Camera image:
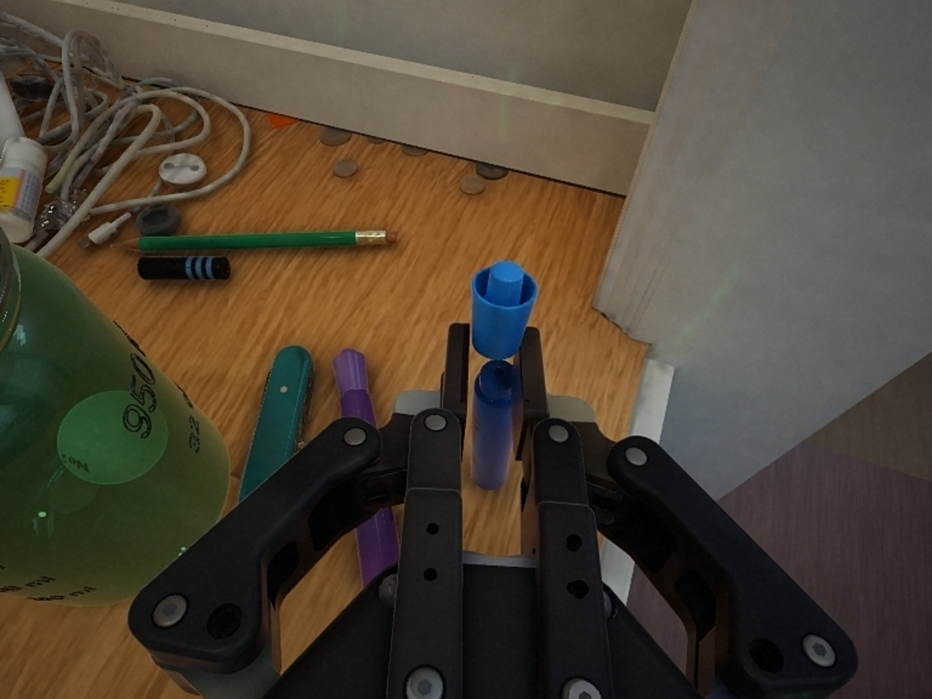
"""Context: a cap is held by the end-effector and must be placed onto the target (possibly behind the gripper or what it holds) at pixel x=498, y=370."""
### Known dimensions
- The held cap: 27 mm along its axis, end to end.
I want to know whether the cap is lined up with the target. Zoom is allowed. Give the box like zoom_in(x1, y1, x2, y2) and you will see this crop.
zoom_in(410, 240, 570, 400)
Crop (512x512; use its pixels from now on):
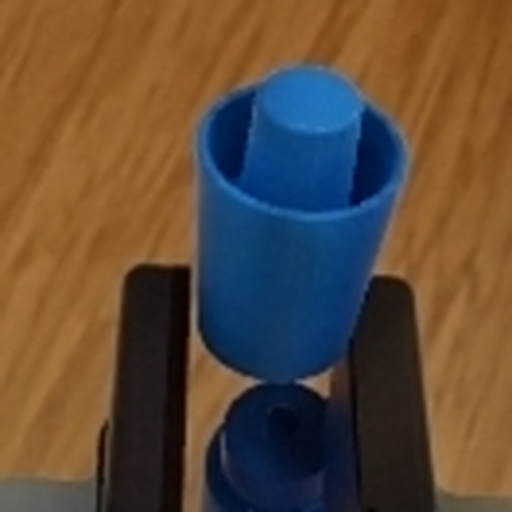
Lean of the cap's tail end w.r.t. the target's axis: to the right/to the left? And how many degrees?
3 degrees right
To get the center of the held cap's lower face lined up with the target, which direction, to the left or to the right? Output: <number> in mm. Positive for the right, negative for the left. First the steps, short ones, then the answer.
Lower end at (273, 326), target at (282, 414)
Gap along the axis ≈ 19.3 mm
Pushed straight on, it lands at (265, 427)
Its miss has a component of 16.1 px to the left
Scale that way ≈ 9.73 px/mm
Offset = 16.1 / 9.73 = 1.7 mm
So: 1.7
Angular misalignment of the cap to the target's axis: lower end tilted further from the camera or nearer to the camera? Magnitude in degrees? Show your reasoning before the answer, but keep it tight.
If it were straight, the cap would be seen about 32° from end-on
It's seen about 44° from end-on
Its tail end leans 44 - 32 = 12° further from the camera, so its lower end points nearer to the camera
So: 12 degrees nearer
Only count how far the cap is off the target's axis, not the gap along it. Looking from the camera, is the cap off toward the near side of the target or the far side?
Near side
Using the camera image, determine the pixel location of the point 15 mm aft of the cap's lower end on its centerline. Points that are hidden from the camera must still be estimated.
(292, 208)
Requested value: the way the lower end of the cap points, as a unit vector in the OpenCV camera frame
[-0.07, 0.67, 0.73]
